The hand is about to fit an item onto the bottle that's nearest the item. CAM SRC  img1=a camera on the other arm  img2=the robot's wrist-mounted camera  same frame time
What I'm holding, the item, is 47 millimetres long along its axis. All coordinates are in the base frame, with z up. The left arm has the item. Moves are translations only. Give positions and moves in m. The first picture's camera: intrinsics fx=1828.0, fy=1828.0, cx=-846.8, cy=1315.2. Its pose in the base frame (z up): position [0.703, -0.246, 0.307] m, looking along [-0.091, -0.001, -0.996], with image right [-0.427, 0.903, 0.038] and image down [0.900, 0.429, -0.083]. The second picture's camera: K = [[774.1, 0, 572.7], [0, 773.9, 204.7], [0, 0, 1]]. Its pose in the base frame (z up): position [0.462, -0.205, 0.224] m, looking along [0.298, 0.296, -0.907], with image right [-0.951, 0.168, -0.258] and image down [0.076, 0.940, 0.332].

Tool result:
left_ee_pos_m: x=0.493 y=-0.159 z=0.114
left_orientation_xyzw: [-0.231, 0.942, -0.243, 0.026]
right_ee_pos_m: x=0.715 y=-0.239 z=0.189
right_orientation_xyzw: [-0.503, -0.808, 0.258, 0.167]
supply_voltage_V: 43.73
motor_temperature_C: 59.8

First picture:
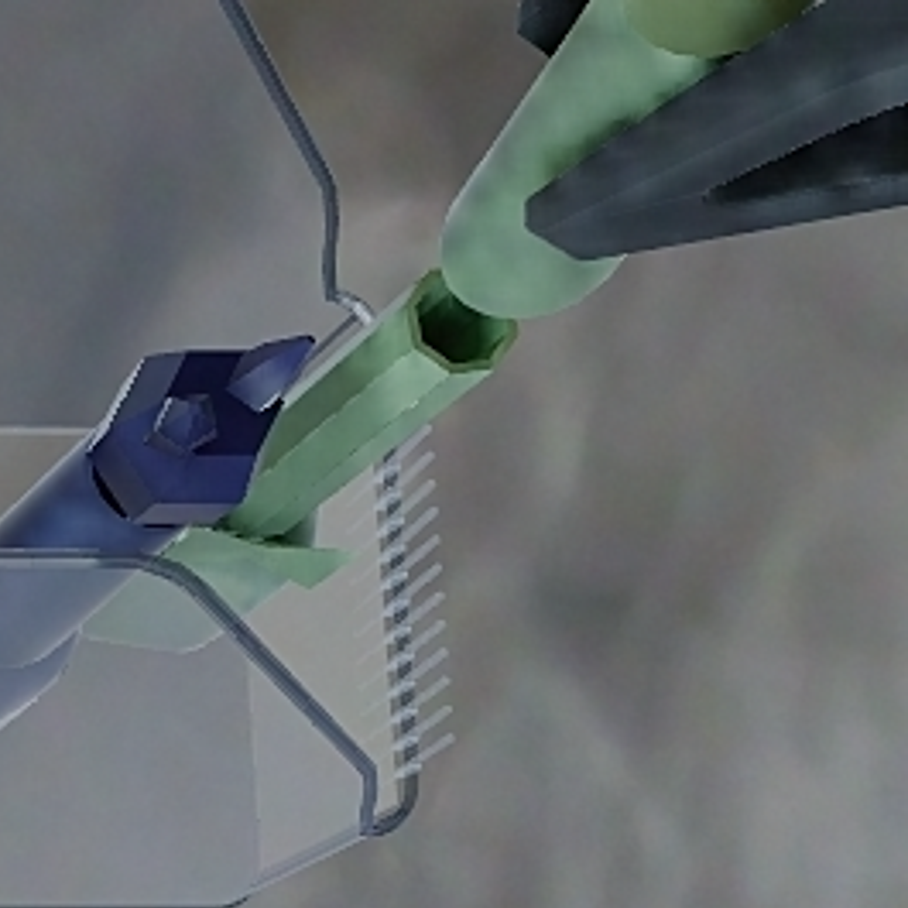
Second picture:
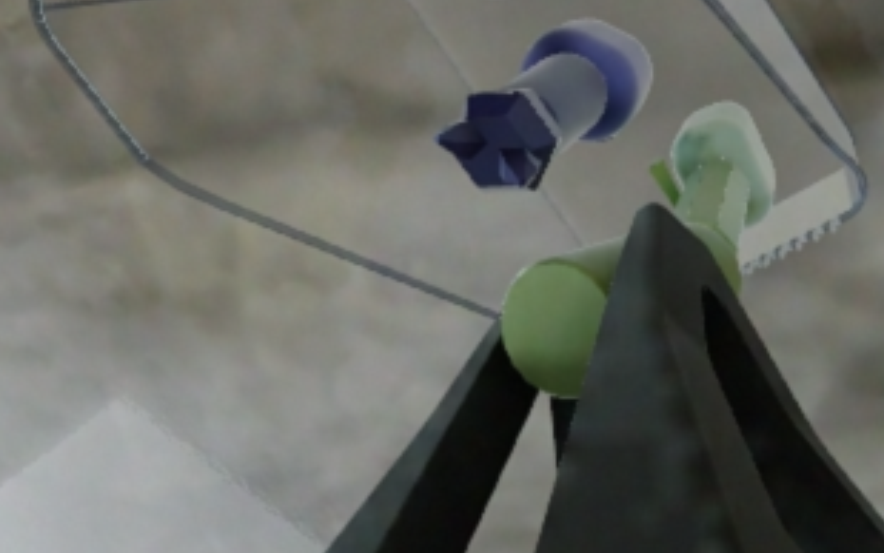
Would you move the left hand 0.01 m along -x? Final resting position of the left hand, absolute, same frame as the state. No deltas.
x=0.483 y=-0.159 z=0.114
